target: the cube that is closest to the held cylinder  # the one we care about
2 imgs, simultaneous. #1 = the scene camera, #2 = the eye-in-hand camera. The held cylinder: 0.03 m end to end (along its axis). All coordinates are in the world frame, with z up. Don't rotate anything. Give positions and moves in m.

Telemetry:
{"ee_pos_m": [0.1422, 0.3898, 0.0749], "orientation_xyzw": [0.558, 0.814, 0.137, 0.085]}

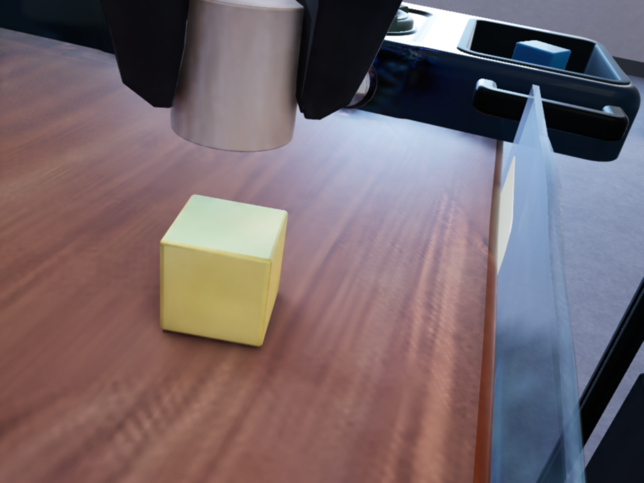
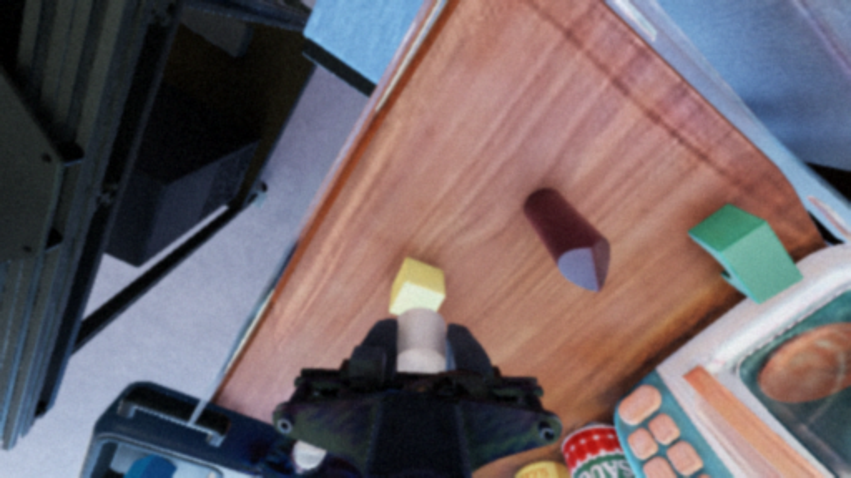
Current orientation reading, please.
[0.558, 0.814, 0.137, 0.085]
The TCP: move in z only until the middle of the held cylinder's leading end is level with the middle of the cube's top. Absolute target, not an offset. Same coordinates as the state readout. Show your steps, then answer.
Now at [0.1422, 0.3898, 0.0749]
Move by [0.0000, 0.0000, -0.0319]
x: 0.1422 + 0.0000 = 0.1422
y: 0.3898 + 0.0000 = 0.3898
z: 0.0749 - 0.0319 = 0.0430
So: [0.1422, 0.3898, 0.0430]
